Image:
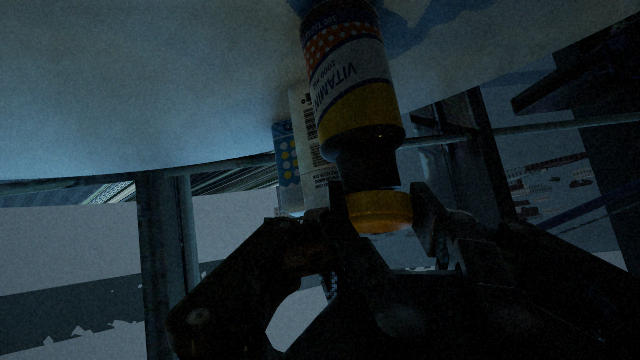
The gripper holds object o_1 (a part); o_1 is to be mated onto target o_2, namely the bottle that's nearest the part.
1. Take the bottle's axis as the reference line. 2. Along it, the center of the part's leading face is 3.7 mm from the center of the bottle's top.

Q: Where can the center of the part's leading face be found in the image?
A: [372, 200]
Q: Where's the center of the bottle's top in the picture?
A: [372, 193]
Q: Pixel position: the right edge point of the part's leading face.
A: [411, 197]
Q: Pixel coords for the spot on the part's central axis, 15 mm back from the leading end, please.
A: [375, 228]
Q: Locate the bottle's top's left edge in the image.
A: [343, 198]
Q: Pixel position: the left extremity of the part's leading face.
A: [336, 202]
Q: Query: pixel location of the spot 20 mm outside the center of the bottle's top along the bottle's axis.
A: [379, 230]
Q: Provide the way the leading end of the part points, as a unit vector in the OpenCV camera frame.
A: [-0.03, -0.96, 0.29]
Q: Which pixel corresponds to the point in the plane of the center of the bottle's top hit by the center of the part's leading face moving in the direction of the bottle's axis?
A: [371, 193]
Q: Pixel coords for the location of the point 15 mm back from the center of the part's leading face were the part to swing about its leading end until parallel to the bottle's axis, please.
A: [378, 227]
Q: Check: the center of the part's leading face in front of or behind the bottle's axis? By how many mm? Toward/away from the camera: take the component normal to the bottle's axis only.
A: Can't tell exactly from this view: somewhere between 6.0 mm in front and 13.0 mm behind. A closer look or another angle would help.
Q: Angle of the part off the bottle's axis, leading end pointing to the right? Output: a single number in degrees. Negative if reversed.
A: 6
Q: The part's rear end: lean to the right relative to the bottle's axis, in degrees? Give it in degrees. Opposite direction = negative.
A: -6
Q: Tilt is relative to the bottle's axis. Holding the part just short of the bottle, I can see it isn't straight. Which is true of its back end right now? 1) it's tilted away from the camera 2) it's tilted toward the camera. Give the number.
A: 2
